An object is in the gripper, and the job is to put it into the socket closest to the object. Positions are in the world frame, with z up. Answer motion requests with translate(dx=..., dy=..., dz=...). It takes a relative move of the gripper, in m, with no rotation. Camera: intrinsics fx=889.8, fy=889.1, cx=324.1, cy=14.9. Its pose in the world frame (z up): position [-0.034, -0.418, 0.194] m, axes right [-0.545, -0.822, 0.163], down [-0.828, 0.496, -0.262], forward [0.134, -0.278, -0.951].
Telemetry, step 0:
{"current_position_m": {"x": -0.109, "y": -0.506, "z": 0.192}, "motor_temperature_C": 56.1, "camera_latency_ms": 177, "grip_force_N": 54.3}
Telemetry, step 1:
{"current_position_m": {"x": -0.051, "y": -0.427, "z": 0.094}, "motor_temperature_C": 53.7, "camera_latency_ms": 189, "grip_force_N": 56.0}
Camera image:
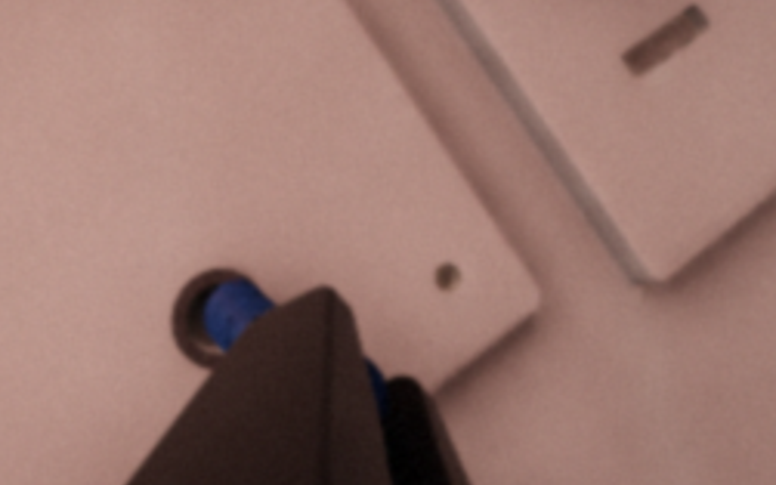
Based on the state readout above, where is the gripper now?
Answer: {"x": -0.051, "y": -0.427, "z": 0.094}
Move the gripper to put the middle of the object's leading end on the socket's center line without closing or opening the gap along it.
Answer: translate(dx=0.000, dy=0.002, dz=0.000)
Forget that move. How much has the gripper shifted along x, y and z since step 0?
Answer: {"x": 0.058, "y": 0.079, "z": -0.098}
